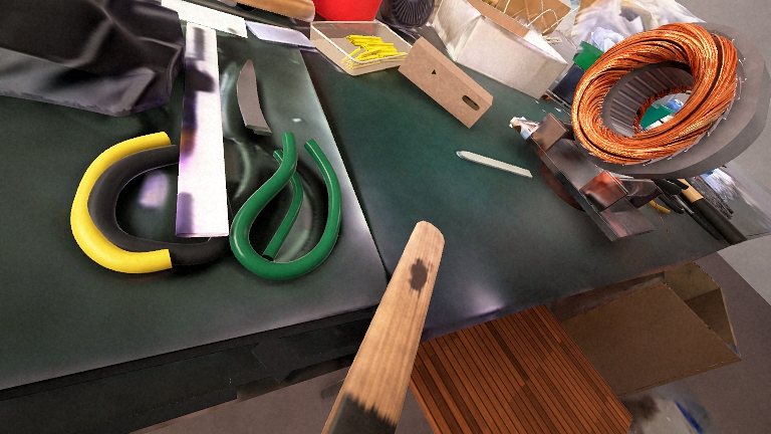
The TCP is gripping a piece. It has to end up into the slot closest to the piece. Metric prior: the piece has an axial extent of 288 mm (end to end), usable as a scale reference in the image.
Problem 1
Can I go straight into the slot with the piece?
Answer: No. Tilt the piece's back end 2° to the right and 4° nearer to the camera, pivoting on its leading end. Shift the piece 0.001 m to the right and 0.002 m further from the camera. Then slide it straight in.
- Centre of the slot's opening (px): [470, 103]
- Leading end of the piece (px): [433, 226]
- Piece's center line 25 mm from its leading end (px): [422, 255]
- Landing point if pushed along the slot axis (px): [469, 101]
